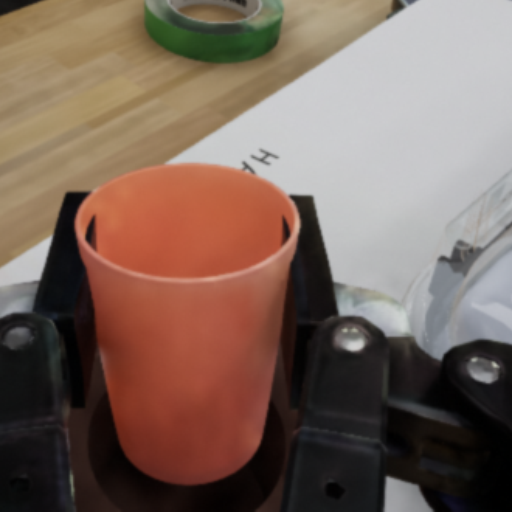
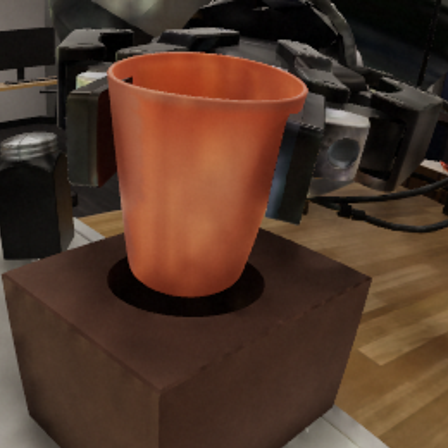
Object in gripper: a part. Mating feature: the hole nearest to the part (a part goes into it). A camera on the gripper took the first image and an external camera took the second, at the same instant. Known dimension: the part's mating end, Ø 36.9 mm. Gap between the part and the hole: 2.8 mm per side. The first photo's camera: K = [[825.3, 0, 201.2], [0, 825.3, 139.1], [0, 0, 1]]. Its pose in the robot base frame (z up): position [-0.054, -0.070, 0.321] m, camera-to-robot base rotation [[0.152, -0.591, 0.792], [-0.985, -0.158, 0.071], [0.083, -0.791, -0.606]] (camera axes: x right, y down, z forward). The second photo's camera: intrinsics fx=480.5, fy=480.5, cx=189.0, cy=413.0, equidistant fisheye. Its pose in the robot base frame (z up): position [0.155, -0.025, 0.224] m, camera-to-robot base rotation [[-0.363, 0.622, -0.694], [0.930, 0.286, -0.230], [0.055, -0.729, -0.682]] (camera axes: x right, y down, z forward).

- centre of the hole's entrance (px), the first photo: (187, 436)
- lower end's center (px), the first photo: (191, 430)
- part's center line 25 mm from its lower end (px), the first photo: (189, 334)
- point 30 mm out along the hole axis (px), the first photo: (199, 345)
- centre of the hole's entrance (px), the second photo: (186, 276)
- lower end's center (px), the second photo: (185, 263)
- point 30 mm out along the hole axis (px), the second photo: (193, 167)
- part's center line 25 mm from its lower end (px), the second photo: (195, 180)
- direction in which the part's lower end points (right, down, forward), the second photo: [-0.09, 0.56, 0.82]
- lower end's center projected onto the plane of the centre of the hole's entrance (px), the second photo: (185, 274)
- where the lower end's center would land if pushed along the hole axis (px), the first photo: (189, 439)
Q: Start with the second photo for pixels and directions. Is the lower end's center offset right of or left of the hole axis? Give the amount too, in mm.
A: 0 mm
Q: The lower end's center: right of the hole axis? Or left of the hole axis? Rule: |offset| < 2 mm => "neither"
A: neither
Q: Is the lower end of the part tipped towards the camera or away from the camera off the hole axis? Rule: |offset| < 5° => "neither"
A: away
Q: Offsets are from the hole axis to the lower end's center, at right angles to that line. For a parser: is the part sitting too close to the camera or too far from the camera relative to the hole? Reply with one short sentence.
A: It is too far from the camera.
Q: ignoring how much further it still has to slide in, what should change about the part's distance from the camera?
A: make it closer
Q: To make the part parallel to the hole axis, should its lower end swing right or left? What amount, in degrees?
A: right, 3°
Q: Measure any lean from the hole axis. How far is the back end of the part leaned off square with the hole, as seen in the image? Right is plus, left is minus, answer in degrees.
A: 3°
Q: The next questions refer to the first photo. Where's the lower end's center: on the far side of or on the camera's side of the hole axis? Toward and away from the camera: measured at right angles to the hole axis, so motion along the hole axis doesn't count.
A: camera's side
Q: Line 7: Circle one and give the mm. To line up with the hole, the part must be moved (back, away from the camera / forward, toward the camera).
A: Back, away from the camera, 1 mm
